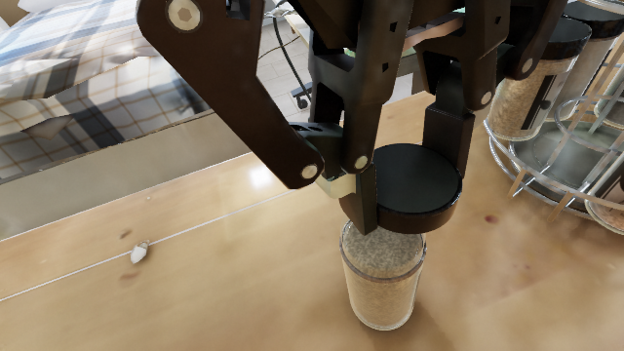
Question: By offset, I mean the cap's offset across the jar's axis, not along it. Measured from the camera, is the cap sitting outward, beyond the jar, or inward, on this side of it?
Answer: Outward
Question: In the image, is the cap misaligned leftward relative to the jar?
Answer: No
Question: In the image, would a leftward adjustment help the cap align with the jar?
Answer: Yes
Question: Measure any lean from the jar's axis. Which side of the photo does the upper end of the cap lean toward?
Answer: The right.
